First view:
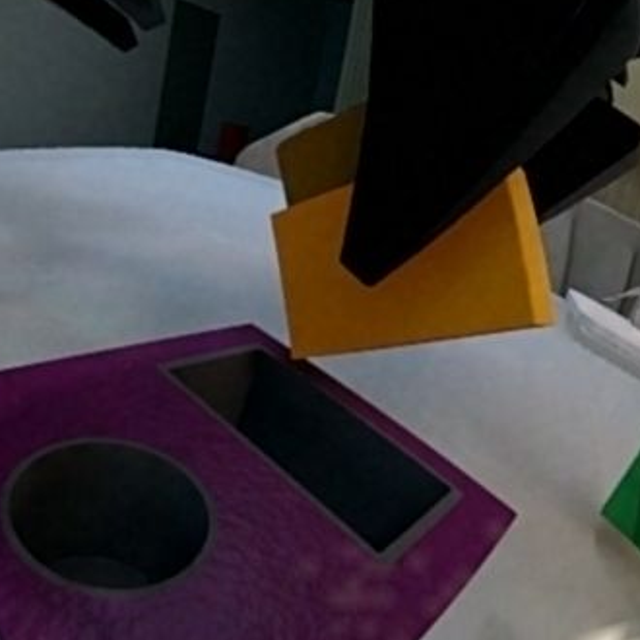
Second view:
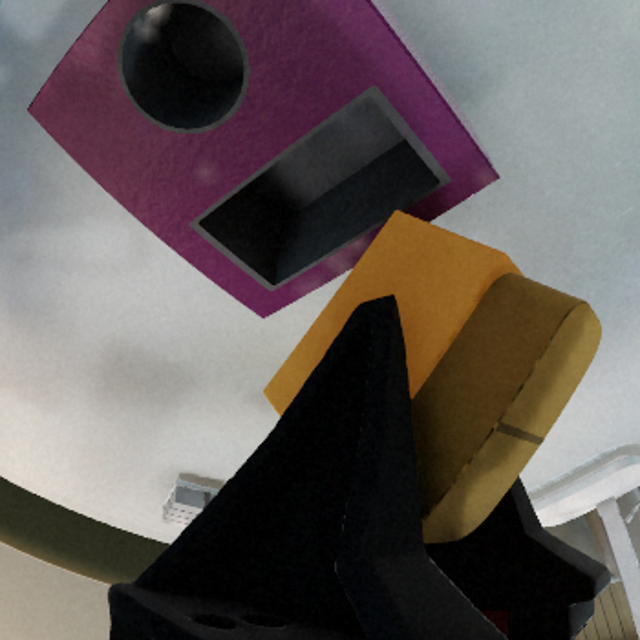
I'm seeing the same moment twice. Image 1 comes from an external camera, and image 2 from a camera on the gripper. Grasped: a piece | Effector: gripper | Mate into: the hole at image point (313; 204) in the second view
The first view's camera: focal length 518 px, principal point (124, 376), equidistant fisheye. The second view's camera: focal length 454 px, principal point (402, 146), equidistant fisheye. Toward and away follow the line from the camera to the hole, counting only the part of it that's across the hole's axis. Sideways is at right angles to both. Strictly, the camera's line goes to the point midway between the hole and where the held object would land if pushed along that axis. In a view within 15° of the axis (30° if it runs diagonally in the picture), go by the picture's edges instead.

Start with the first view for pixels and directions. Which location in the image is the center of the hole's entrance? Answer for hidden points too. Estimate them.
(309, 428)
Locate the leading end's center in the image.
(426, 342)
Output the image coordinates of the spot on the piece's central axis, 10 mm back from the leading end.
(420, 300)
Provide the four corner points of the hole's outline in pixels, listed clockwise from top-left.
(166, 369), (260, 348), (452, 489), (379, 554)
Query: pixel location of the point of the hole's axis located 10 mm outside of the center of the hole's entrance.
(324, 391)
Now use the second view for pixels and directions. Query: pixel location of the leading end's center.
(363, 324)
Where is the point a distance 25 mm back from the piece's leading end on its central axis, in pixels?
(421, 367)
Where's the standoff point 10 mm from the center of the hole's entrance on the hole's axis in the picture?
(311, 227)
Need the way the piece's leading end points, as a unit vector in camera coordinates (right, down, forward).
[-0.62, -0.14, 0.77]
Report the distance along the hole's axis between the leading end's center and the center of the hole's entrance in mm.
20.6 mm
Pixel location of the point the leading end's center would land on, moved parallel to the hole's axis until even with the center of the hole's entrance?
(360, 273)
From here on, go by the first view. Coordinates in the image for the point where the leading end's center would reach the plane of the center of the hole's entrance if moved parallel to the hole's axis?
(395, 412)
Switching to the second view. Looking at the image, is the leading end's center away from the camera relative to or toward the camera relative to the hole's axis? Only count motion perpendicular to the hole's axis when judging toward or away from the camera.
away
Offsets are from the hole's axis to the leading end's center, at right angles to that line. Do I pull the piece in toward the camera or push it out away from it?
Pull it in toward the camera, 27.0 mm.
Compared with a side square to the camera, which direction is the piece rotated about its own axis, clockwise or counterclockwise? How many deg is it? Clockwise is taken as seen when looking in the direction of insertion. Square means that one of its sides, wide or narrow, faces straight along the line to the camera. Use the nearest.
4.3° counterclockwise
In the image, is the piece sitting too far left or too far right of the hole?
Right
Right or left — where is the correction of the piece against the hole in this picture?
Left
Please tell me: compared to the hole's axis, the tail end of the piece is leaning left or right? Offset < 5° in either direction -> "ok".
right
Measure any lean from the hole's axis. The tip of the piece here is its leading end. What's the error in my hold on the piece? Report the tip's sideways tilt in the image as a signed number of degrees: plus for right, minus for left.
-30.5°
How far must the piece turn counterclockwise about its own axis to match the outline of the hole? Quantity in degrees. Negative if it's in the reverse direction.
-1.5
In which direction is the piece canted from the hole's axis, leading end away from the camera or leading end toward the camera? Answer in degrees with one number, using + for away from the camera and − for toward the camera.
19.9
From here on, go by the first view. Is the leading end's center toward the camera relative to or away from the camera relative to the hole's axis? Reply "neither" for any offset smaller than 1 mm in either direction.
away
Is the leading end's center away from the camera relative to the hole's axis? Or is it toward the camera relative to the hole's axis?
away
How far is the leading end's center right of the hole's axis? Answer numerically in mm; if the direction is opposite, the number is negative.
17.6
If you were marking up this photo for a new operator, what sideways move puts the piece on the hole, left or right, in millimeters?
Left, 17.6 mm
